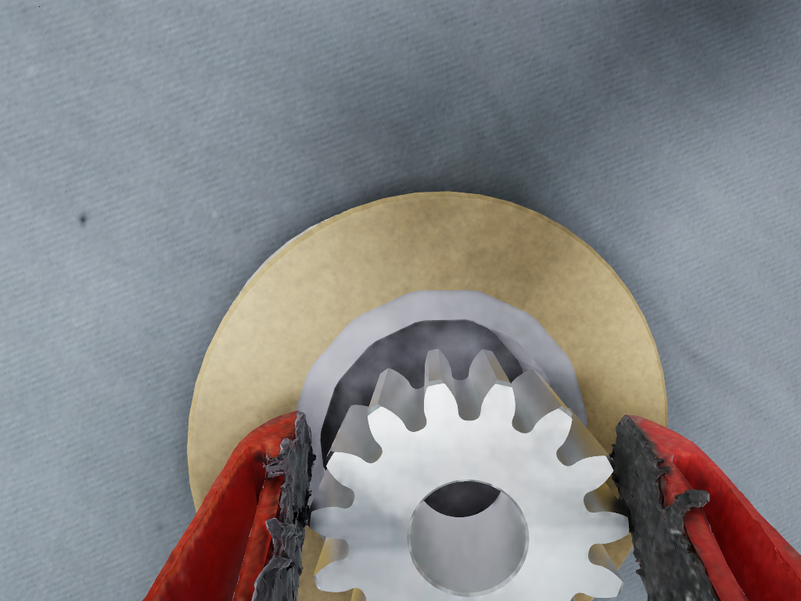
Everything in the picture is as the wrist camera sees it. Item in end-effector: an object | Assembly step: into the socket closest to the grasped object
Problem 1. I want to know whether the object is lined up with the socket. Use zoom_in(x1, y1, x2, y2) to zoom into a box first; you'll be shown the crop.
zoom_in(210, 151, 660, 601)
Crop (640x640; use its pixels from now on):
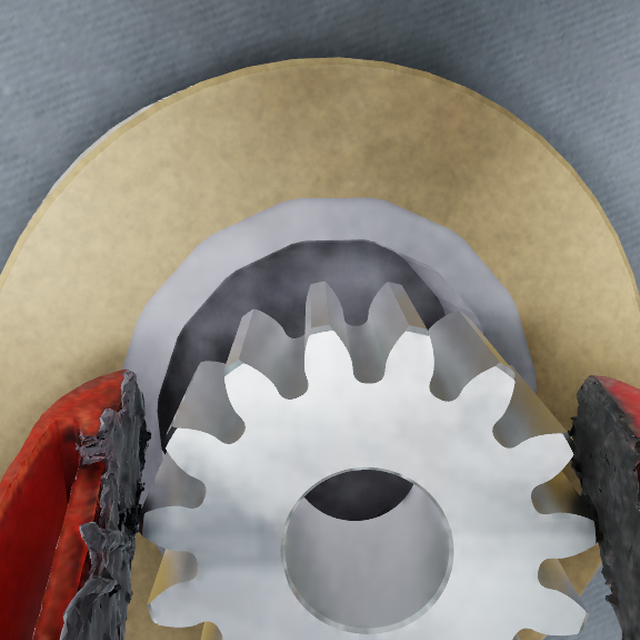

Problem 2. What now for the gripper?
Swing the object's rear end 13.0° right, pivoting on its leading end. Move the object 1.1 mm left and 3.8 mm toward the top of the picture. Then push it straight in.
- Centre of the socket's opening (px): [333, 412]
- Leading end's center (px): [354, 457]
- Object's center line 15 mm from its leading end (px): [361, 507]
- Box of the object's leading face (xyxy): [175, 280, 534, 630]
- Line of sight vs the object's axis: 19.4°
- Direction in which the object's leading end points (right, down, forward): [0.04, -0.09, 1.00]
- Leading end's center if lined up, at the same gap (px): [345, 426]
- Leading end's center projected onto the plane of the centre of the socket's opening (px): [342, 442]
